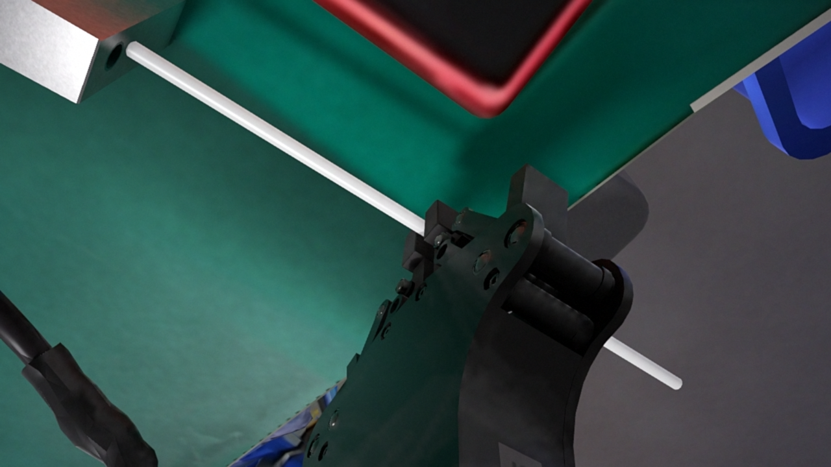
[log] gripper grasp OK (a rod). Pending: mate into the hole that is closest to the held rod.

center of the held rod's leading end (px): [129, 47]
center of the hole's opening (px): [114, 56]
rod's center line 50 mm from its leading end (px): [291, 147]
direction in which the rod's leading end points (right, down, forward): [-0.82, -0.50, -0.27]
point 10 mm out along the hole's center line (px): [151, 77]
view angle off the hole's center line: 75°
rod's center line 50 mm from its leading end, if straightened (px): [293, 143]
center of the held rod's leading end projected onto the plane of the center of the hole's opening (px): [125, 44]
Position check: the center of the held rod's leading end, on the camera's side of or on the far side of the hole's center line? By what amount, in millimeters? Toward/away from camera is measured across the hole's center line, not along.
far side, 3.3 mm
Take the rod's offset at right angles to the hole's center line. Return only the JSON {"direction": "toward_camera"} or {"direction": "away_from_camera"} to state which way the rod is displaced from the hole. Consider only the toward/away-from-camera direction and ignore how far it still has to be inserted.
{"direction": "away_from_camera"}
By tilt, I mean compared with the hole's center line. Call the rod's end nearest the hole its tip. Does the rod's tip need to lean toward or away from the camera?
It needs to lean toward the camera.
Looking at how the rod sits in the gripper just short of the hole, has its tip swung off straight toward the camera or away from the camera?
Its tip has swung 3° away from the camera.
